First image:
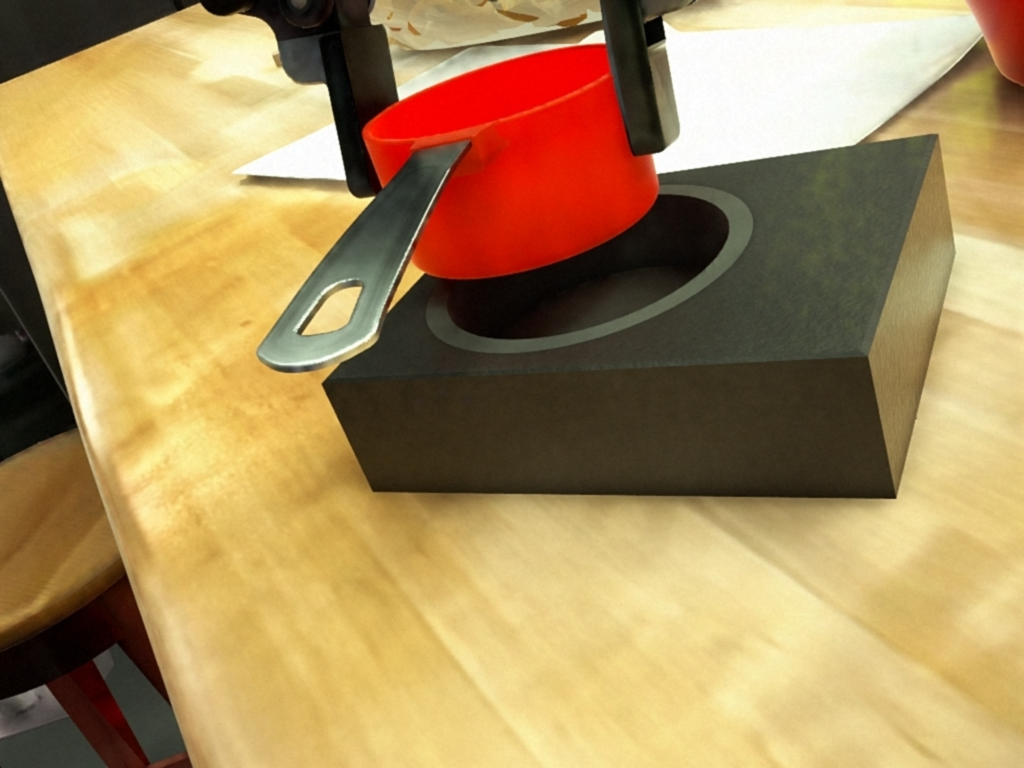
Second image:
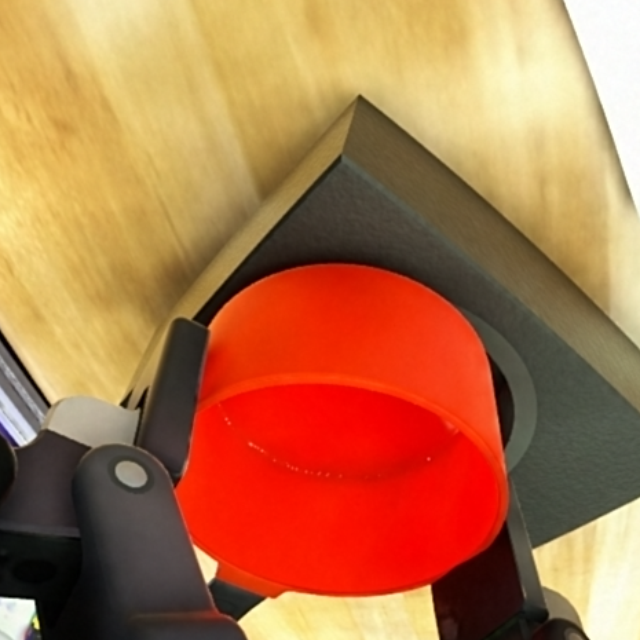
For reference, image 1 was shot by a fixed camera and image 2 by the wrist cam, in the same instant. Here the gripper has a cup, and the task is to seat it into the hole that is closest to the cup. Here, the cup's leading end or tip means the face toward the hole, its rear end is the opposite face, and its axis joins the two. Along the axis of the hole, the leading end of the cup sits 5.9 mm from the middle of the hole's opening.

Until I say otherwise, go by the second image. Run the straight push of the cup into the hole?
No. Swing the cup's rear end 2.6° left and 2.5° away from the camera, pivoting on its leading end. Move the cup 7.2 mm right and 15.8 mm away from the camera. Then guide it straight in.
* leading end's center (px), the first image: (534, 226)
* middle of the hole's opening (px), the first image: (584, 261)
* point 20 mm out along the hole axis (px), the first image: (557, 179)
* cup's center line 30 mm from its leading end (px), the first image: (498, 102)
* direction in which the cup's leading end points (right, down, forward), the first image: [0.28, 0.86, 0.43]
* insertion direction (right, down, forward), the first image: [0.31, 0.83, 0.47]
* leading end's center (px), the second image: (343, 382)
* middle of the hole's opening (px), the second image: (371, 417)
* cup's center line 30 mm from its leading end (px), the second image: (329, 496)
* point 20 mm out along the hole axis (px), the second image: (361, 487)
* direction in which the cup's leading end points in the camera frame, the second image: [0.12, -0.68, 0.72]
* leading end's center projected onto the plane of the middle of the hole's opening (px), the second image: (347, 363)
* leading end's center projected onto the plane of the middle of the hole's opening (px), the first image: (542, 248)
